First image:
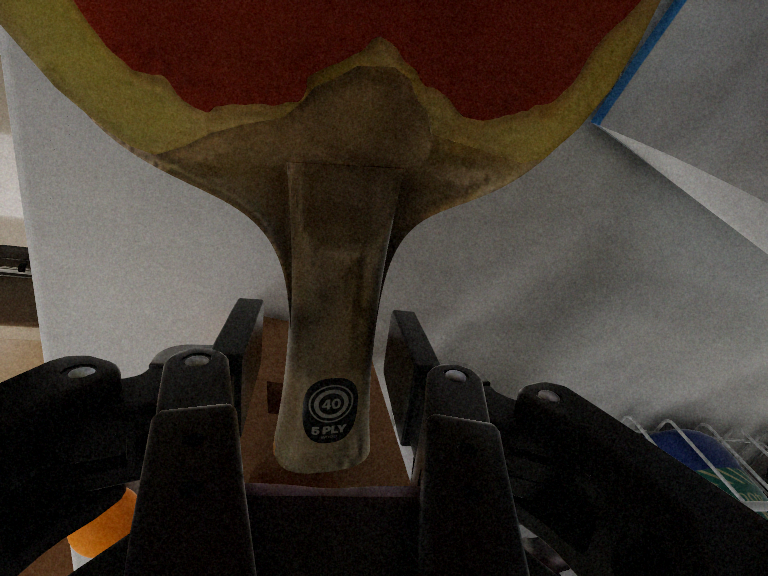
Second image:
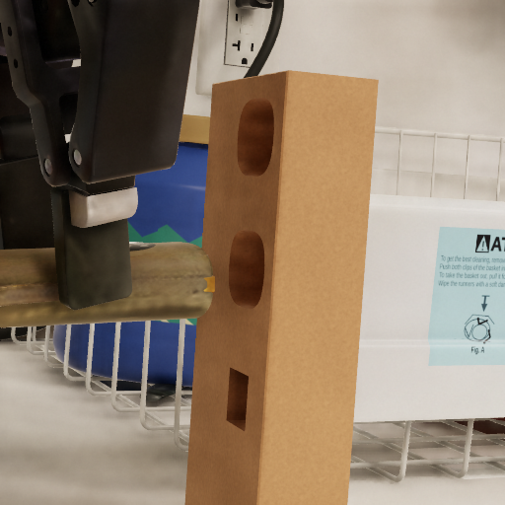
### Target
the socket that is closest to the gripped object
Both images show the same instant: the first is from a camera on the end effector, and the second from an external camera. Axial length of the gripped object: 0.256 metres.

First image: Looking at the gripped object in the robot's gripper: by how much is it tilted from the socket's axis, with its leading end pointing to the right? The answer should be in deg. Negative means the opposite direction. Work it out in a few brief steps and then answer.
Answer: Leading end at [321, 445]
50 mm back along its center line: [335, 330]
If it were straight, that would be at [377, 338]
The difference has a component of 41.1 px to the left
At about 3.24 px/mm, that's 41.1 / 3.24 = 12.7 mm
Its rear end leans asin(12.7 / 50) = 15° that way, so its leading end points to the right
Final answer: 15

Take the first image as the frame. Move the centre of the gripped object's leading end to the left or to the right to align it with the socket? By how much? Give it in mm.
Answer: Left, 0.5 mm

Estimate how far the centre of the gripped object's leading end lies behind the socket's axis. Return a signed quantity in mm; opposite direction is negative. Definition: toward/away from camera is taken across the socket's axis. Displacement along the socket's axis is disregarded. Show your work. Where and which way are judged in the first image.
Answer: The first image: leading end at [321, 445], socket at [296, 491]
The second image: leading end at [188, 279], socket at [246, 268]
Let g be the gap along the axis, d the offset away from the first image's camera, and s the offset to the right in the first image
s ≈ 0.5 mm
In the first image it looks 16.9 mm out along the axis: 0.63 g + 0.78 d = 16.9
In the second image it looks 19.8 mm out along the axis: 0.94 g + 0.19 d + 0.29 s = 19.8
Solving: g = 19.8 mm, d = 5.7 mm
Final answer: 5.7

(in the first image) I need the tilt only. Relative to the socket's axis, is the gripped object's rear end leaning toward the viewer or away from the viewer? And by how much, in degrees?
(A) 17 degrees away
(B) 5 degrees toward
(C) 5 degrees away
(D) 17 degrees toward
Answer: B

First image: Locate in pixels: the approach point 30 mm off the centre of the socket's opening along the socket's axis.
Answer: [325, 436]

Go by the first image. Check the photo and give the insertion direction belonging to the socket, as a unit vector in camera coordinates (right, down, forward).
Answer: [-0.40, 0.81, 0.42]

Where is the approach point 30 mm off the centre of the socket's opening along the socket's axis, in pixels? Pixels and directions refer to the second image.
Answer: [163, 265]

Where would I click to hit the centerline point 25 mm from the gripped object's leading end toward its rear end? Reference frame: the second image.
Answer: [124, 282]

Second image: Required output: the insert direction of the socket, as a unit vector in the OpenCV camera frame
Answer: [0.93, 0.04, 0.36]

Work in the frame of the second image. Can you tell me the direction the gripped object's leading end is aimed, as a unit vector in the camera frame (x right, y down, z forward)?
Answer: [0.81, -0.03, 0.59]

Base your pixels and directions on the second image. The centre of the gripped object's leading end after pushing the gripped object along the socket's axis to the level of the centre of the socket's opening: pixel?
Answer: [241, 281]

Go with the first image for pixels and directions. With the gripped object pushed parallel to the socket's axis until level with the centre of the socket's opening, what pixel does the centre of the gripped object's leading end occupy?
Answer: [303, 480]

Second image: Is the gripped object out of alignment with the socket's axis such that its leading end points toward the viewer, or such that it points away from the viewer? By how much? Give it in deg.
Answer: Away, 15 degrees
